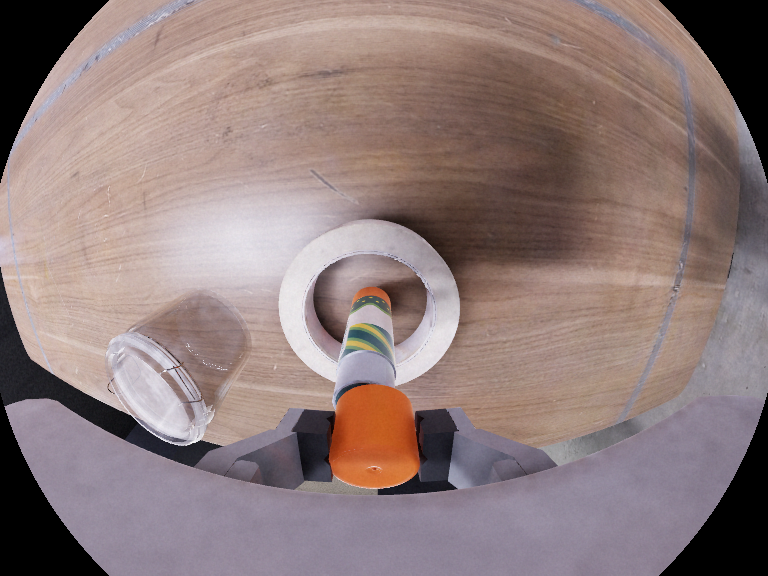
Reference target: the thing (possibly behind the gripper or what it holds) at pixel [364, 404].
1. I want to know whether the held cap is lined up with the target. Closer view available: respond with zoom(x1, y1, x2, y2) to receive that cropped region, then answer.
zoom(310, 350, 500, 540)
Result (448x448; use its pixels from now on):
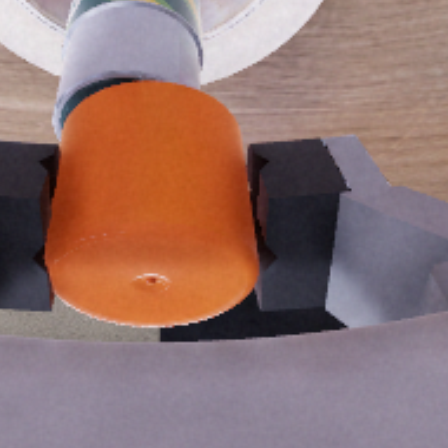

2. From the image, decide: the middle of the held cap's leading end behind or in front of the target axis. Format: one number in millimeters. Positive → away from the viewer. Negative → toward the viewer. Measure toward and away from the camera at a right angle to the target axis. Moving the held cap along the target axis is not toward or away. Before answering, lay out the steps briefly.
Leading end at [151, 145], target at [127, 128]
Gap along the axis ≈ 8.2 mm
Pushed straight on, it lands at [152, 109]
Its miss has a component of 21.0 px toward the viewer
Scale that way ≈ 4.43 px/mm
Offset = 21.0 / 4.43 = 4.7 mm
Answer: -4.7

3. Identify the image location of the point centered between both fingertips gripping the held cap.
[154, 183]

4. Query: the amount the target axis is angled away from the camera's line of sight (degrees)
44°

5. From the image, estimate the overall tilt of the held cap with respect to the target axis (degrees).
2°
